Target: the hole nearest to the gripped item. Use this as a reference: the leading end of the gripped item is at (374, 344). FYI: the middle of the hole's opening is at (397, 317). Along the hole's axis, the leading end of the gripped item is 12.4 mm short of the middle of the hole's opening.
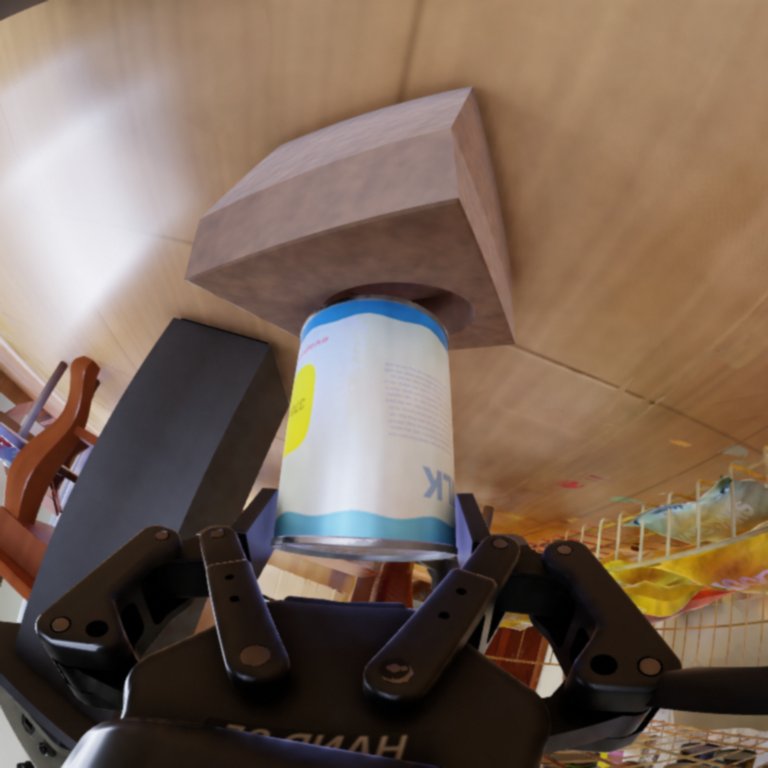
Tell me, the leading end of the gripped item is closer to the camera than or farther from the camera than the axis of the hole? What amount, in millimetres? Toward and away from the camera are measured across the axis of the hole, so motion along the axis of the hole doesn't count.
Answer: Farther, 5.4 mm

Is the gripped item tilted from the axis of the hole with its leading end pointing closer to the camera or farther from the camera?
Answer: Farther

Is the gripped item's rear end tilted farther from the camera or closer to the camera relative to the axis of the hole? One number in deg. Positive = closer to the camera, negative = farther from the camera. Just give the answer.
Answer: +17.0
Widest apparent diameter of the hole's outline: 154 px
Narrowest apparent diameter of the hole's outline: 59 px
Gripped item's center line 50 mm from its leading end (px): (369, 438)
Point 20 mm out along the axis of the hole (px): (396, 356)
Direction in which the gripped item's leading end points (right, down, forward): [0.03, -0.87, 0.49]
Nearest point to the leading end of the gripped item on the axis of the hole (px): (397, 341)
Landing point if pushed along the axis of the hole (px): (375, 320)
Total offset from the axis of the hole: 12.3 mm
